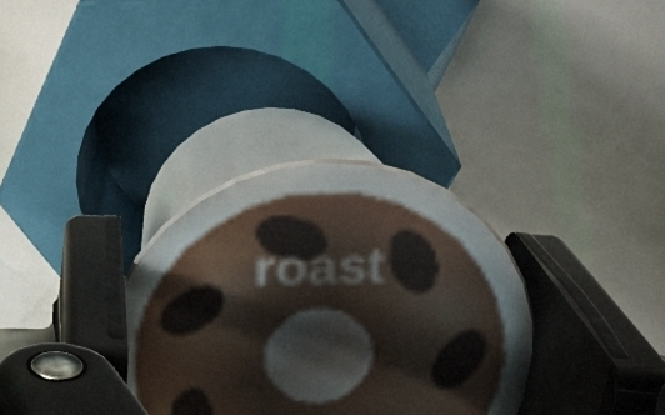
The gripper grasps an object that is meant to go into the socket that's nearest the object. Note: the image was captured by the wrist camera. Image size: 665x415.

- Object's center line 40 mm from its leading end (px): (311, 346)
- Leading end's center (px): (265, 221)
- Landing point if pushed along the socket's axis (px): (264, 210)
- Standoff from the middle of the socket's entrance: 4 mm
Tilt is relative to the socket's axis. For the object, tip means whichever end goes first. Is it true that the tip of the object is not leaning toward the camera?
Yes
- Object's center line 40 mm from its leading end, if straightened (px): (268, 364)
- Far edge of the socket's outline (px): (219, 312)
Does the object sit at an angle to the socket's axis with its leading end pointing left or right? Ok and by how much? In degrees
Left, 7°
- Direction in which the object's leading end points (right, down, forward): [0.02, -0.34, 0.94]
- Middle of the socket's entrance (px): (220, 184)
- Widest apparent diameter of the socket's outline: 294 px
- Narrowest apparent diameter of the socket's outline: 264 px
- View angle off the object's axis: 24°
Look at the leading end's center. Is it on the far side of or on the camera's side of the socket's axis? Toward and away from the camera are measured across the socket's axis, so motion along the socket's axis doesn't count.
Far side
